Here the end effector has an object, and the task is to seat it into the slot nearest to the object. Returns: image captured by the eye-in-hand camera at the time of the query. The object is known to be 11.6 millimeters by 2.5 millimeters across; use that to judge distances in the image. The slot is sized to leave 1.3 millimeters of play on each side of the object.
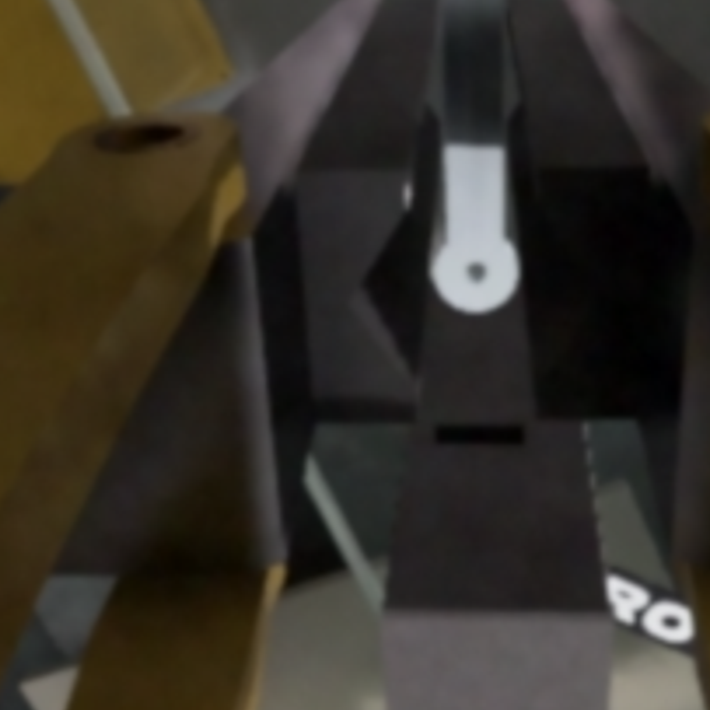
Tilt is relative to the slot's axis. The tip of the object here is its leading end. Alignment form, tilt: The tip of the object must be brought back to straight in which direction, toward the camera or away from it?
The tip must be brought back 8° away from the camera.
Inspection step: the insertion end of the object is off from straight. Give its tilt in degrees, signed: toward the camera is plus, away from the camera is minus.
8°
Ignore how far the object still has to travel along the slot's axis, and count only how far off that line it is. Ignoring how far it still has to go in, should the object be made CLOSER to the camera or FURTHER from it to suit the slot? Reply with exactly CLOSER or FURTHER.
FURTHER
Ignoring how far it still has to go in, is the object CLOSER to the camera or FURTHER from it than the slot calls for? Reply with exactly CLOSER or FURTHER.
CLOSER
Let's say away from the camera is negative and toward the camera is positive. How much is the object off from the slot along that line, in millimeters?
+6.3 mm
